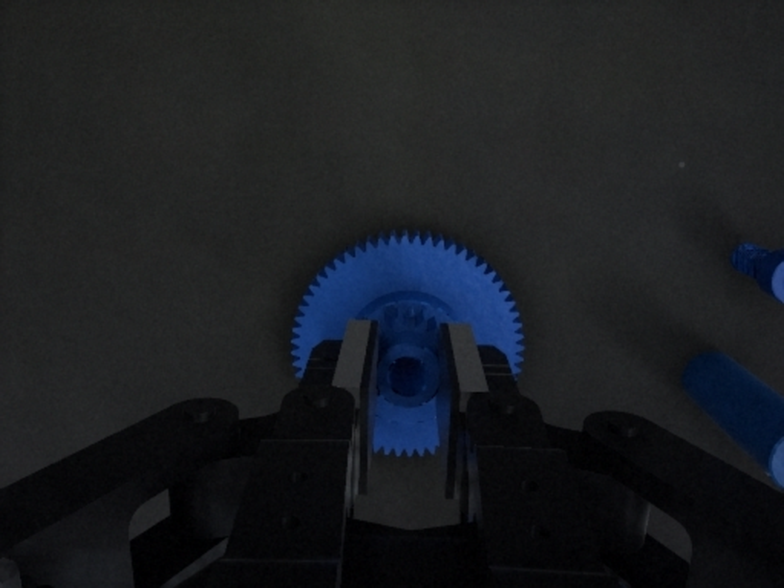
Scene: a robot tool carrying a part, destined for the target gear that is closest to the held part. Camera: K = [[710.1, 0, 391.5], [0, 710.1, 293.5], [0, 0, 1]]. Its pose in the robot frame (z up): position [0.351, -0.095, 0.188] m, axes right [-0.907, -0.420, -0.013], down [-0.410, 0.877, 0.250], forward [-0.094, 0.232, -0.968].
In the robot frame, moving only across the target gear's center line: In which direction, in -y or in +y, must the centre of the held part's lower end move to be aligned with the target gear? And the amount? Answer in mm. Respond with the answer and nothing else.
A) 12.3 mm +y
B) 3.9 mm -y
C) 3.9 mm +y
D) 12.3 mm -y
C
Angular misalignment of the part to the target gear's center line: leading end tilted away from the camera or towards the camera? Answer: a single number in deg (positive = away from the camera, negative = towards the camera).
+1.4
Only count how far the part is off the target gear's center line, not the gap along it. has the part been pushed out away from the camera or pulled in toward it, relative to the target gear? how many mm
pulled in toward the camera, 4.5 mm
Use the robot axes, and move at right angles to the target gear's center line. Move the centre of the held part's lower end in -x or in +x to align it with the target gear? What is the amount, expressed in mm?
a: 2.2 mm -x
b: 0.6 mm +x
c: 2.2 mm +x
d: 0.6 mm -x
a
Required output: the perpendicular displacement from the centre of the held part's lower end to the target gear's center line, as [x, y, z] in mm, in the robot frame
[-2.2, 3.9, 0.0]
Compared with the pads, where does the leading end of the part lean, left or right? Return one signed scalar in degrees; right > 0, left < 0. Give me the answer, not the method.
-0.8
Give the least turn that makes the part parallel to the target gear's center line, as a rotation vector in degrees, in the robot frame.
[-1, 0, 0]
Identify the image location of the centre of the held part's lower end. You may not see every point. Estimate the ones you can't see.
(406, 348)
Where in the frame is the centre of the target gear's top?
(407, 364)
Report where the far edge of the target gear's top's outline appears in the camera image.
(409, 424)
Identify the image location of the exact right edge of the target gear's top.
(473, 362)
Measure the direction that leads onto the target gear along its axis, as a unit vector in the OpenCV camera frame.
[0.01, -0.25, 0.97]
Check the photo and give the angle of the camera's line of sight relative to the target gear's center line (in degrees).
20.1
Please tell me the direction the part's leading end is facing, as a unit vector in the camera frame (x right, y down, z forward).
[0.00, -0.23, 0.97]
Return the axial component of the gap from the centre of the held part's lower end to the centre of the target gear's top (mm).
1.5
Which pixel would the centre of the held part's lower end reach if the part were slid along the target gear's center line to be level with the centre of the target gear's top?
(406, 346)
